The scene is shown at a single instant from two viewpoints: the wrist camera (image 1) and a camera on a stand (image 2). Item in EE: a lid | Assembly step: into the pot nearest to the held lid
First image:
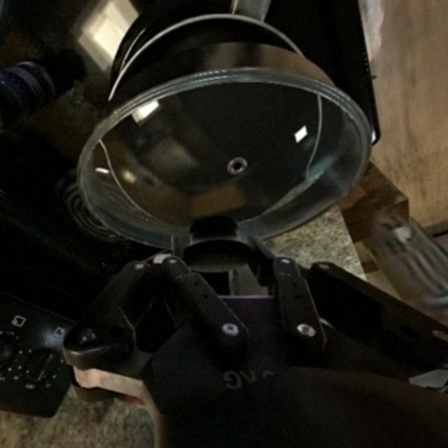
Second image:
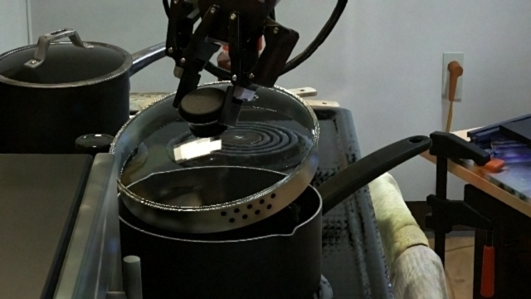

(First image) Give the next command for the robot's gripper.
Swing the lid's back end 19° toward the viewer, pivoting on its leading end. Move the lid 1.0 mm to the left. Then guide it straight in.

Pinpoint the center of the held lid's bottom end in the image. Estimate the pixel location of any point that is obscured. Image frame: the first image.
[208, 177]

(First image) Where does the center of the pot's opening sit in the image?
[206, 157]

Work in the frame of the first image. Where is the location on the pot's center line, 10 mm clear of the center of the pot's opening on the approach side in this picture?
[206, 162]

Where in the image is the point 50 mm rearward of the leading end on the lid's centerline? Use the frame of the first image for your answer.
[213, 227]

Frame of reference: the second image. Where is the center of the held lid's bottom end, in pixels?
[218, 167]

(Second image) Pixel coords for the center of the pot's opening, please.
[218, 202]

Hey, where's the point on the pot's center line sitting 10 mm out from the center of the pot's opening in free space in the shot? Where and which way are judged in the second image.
[217, 192]

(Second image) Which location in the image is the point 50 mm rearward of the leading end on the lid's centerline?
[209, 125]

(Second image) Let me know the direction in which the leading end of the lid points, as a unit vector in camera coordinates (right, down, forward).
[0.15, 0.79, 0.59]

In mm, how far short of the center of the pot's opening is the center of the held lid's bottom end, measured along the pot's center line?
36.5 mm

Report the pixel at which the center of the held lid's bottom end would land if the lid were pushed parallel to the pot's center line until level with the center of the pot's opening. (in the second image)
[219, 202]

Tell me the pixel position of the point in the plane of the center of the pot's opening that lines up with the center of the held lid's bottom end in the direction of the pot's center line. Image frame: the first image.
[207, 157]
